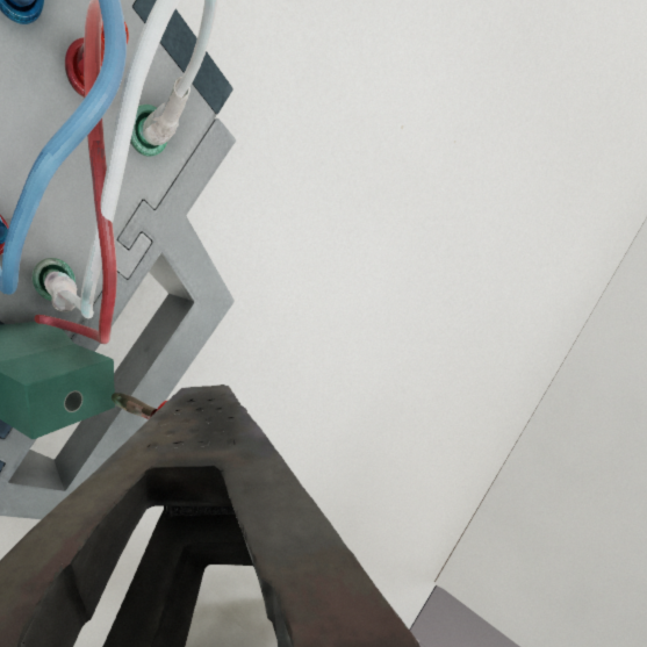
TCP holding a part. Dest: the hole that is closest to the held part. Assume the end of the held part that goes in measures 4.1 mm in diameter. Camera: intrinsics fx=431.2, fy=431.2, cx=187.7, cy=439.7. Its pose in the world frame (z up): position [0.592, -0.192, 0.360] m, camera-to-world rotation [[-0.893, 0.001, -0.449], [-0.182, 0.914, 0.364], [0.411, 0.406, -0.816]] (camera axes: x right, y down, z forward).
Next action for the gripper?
Shift the part 6 mm down in the image and 10 mm closer to the camera. Then slide it straight in.
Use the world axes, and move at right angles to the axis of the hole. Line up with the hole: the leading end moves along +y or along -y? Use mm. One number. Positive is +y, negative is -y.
1
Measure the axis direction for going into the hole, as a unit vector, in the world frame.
[0.44, 0.00, -0.90]
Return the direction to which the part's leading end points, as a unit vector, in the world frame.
[0.43, 0.00, -0.90]
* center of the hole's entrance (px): (73, 401)
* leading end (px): (114, 397)
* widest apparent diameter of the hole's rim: 20 px
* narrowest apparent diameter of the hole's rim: 15 px
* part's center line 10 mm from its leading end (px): (141, 409)
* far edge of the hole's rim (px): (80, 404)
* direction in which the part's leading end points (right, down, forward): [-0.76, -0.37, 0.54]
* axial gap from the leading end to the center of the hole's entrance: 2 mm
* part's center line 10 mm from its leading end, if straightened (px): (141, 409)
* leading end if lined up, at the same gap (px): (79, 404)
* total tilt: 1 deg
